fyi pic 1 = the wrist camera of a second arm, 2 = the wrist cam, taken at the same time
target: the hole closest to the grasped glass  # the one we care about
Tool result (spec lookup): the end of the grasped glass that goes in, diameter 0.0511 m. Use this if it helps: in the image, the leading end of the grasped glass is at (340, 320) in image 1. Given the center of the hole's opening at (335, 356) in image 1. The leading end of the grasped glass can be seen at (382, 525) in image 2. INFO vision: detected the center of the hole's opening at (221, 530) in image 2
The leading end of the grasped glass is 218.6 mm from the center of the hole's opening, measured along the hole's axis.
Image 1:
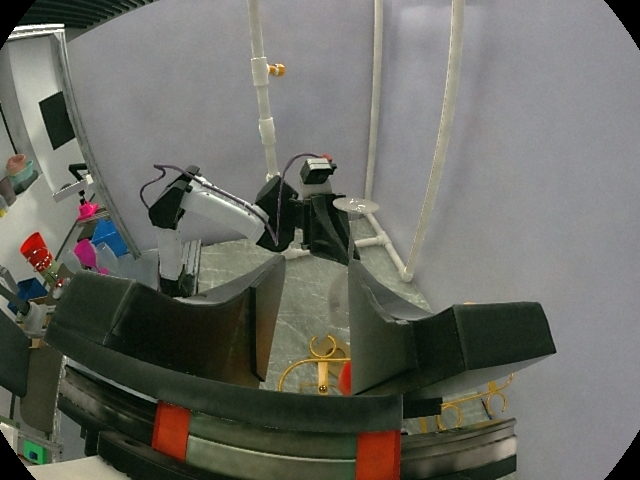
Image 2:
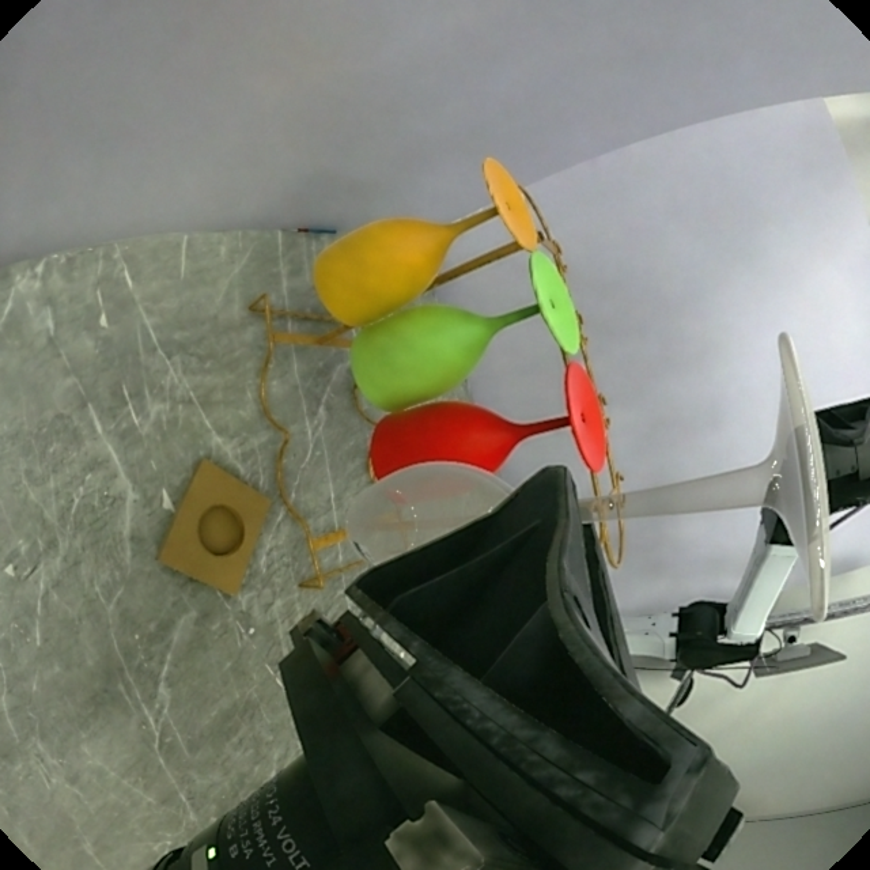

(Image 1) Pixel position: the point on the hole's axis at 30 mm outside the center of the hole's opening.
(335, 352)
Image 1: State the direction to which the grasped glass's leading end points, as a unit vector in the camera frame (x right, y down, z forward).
[-0.07, 0.90, 0.42]
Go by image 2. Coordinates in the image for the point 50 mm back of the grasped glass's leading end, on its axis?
(427, 522)
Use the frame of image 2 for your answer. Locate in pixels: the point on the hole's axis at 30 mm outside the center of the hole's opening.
(233, 530)
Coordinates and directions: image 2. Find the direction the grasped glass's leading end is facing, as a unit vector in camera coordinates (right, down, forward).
[-0.56, 0.22, 0.80]
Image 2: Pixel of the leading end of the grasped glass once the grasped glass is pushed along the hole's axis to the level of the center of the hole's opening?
(234, 529)
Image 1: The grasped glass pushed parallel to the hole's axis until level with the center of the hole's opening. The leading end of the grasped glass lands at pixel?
(334, 361)
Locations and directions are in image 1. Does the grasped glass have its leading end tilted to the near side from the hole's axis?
yes
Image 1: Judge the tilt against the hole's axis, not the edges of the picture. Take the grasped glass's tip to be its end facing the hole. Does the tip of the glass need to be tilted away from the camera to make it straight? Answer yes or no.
yes
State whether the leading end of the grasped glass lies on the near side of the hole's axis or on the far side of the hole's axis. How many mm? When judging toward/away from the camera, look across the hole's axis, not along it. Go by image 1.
near side, 14.3 mm
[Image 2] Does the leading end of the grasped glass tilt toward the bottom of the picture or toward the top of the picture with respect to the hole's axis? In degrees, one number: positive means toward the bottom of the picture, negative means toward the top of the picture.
0
